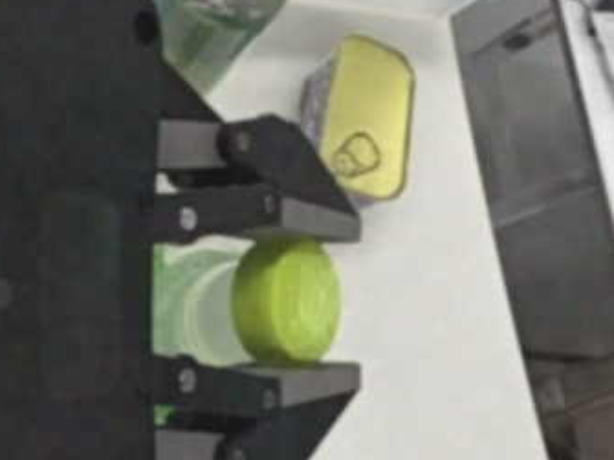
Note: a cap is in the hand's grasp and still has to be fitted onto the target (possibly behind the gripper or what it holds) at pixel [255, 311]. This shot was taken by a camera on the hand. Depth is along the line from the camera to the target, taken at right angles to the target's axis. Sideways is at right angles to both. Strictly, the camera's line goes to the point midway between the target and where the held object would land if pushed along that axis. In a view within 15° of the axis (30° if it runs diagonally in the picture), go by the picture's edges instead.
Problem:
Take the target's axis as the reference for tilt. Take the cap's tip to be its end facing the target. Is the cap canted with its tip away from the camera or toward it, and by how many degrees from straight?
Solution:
Tip toward the camera, 23°
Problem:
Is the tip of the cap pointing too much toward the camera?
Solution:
Yes
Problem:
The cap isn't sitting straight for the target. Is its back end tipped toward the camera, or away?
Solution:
Away
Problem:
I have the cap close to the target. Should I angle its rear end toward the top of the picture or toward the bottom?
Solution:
Top
